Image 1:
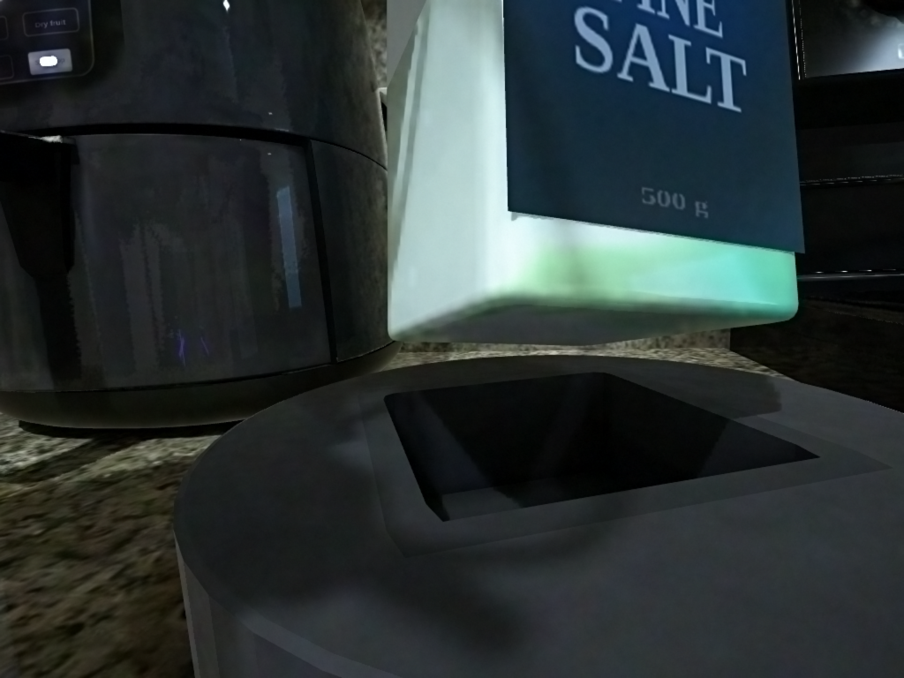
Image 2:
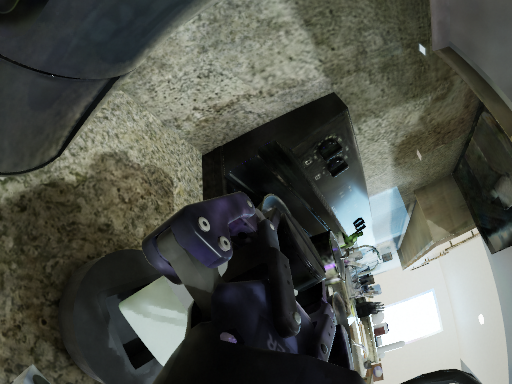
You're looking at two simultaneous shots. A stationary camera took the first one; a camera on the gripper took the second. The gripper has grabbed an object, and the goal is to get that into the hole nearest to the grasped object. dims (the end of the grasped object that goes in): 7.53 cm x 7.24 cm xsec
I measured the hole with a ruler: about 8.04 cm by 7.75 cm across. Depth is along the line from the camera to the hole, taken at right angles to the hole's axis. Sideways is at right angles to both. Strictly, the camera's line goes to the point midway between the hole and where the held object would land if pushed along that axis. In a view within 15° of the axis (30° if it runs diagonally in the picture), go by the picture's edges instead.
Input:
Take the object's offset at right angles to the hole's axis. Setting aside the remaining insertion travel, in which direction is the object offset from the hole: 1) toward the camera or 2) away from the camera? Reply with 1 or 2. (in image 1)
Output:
2
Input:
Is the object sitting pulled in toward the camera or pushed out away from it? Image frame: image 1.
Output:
Pushed out away from the camera, 2.6 mm.
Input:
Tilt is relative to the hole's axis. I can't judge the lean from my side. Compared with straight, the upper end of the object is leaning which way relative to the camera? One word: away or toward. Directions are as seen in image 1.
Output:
away
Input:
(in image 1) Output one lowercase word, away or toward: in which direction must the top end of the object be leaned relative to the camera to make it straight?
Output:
toward
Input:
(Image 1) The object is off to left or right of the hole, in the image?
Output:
Right
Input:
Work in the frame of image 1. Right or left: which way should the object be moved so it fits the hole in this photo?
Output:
left
